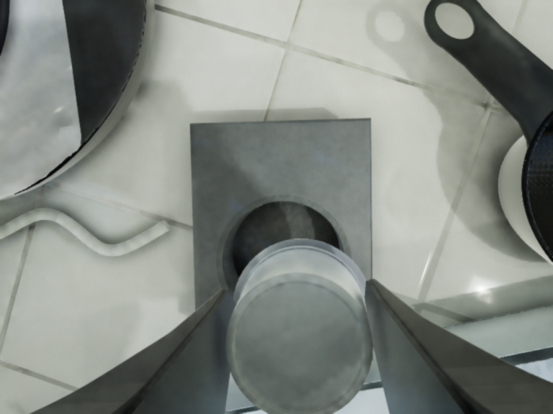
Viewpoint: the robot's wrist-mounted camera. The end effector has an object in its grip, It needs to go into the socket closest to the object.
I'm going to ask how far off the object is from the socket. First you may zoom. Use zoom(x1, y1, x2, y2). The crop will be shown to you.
zoom(70, 104, 380, 414)
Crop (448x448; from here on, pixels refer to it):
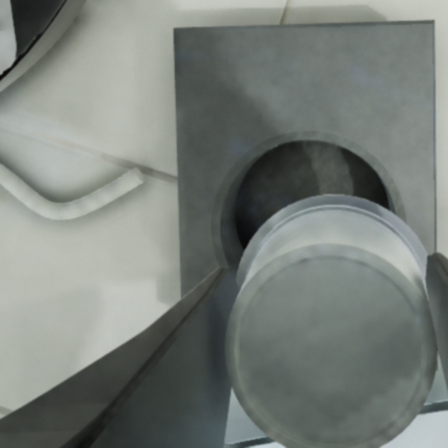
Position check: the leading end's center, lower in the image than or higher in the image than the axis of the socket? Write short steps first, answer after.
Leading end at (334, 295), socket at (307, 228)
Gap along the axis ≈ 36.9 mm
Pushed straight in, it lands at (335, 261)
Its miss has a component of 32.2 px toward the bottom of the picture
Scale that way ≈ 3.12 px/mm
Offset = 32.2 / 3.12 = 10.3 mm
=> lower
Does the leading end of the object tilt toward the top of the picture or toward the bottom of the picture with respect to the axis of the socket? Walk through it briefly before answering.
Leading end at (334, 295)
30 mm back along its center line: (331, 326)
If it were straight, that would be at (334, 338)
The difference has a component of 11.4 px toward the top of the picture
At about 4.81 px/mm, that's 11.4 / 4.81 = 2.4 mm
Its tail end leans asin(2.4 / 30) = 5° that way, so its leading end points toward the bottom of the picture
=> down
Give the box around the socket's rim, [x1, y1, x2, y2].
[220, 140, 397, 316]
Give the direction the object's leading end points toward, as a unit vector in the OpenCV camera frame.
[0.09, 0.03, 1.00]
